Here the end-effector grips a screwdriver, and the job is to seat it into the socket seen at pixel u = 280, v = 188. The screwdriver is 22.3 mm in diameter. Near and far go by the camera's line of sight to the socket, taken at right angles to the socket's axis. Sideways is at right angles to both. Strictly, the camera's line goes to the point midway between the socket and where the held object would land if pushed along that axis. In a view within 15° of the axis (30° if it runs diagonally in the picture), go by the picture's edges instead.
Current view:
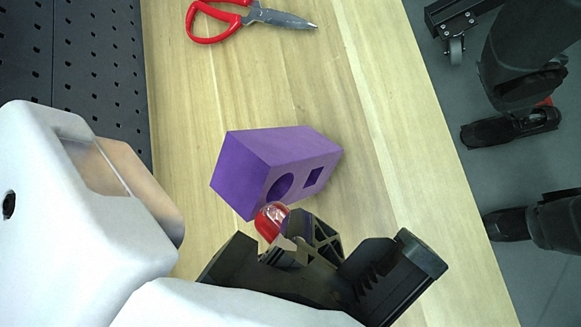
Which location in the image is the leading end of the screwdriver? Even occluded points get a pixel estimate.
(264, 211)
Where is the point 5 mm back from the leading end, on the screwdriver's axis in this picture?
(270, 216)
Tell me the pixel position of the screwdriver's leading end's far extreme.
(269, 214)
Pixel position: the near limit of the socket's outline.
(274, 182)
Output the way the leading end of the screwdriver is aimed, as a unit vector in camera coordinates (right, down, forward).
[-0.68, -0.60, 0.43]
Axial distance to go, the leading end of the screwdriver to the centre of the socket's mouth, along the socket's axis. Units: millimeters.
4.3 mm
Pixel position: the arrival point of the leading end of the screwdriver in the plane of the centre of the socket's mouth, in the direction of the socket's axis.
(260, 206)
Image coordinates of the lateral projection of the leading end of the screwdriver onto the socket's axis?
(285, 192)
